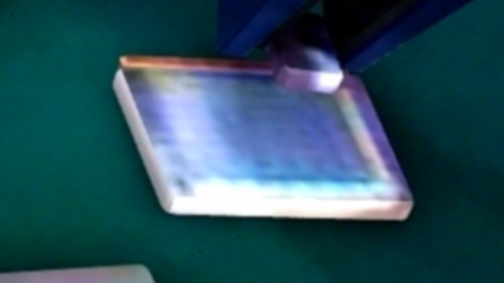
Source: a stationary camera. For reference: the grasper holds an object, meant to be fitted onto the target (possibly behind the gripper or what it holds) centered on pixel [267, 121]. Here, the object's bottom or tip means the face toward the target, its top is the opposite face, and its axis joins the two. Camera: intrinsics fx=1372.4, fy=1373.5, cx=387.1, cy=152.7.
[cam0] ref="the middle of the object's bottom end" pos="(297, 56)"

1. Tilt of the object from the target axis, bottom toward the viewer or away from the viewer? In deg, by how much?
Away, 0.4°
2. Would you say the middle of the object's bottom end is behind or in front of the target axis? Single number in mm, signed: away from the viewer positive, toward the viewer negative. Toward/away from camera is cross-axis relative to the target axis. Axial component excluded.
-4.8
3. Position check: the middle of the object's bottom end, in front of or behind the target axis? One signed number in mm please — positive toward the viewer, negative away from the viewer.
4.8
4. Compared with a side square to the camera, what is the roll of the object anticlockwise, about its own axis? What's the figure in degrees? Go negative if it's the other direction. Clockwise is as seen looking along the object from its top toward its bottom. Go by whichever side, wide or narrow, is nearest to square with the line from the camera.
25.2
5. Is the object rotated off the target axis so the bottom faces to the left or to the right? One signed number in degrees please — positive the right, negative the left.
-0.2
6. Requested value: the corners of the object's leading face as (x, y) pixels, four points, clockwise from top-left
(257, 19), (317, 28), (339, 94), (276, 86)
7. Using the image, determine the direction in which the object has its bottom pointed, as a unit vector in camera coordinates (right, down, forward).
[-0.36, 0.72, 0.59]
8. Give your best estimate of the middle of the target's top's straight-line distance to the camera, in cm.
19.3 cm
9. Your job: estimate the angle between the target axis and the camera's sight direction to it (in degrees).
53.0°
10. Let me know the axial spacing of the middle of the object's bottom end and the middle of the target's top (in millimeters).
15.4 mm
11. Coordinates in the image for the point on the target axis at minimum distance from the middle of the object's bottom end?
(302, 36)
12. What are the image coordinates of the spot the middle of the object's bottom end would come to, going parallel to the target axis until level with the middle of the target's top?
(262, 142)
